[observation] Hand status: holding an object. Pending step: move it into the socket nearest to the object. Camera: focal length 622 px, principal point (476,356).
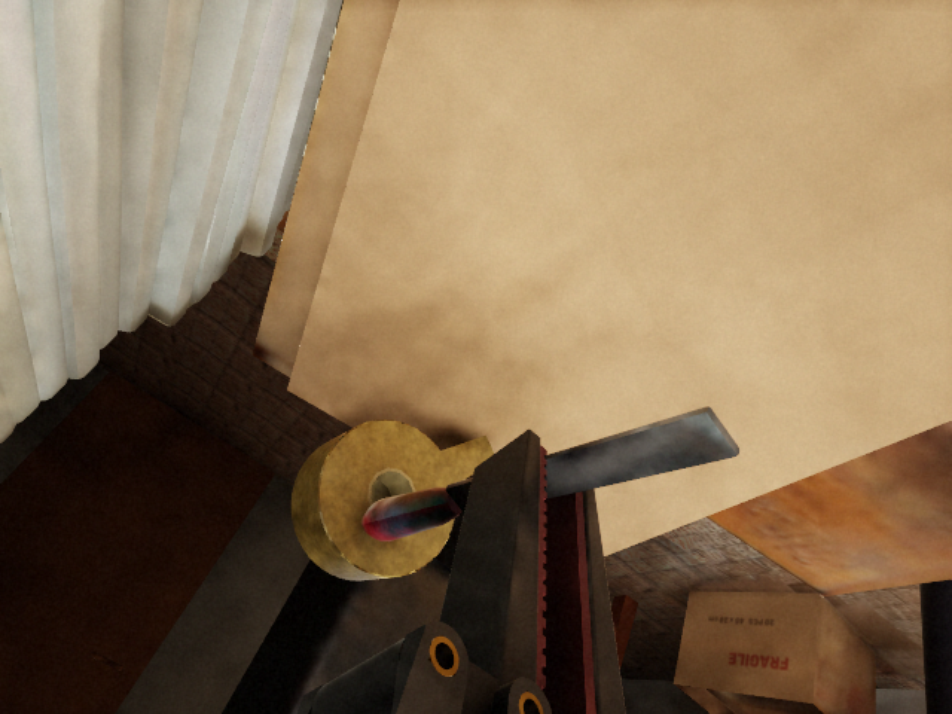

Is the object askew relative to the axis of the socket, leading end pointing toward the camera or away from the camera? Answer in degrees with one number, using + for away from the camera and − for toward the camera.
-1

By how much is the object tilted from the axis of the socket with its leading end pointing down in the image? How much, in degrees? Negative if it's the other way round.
0

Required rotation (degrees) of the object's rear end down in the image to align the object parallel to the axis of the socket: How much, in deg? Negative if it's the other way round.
0

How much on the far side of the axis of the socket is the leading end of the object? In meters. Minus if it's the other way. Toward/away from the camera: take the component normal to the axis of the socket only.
-0.0126

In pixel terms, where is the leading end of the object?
(372,523)

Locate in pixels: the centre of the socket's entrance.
(392,495)

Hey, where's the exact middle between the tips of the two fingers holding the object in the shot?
(533,484)

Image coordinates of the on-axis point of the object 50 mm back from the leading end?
(439,505)

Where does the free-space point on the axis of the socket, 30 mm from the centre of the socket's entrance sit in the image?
(429,483)

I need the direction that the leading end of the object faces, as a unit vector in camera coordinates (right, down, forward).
[-0.59, 0.32, 0.74]

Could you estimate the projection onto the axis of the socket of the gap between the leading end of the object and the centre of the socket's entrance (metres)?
0.0011 m

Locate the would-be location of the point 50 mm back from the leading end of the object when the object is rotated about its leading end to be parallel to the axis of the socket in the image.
(438,506)

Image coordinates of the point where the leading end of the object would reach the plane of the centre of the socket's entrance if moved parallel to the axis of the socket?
(371,523)

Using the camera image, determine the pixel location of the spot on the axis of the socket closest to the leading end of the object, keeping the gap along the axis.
(393,494)
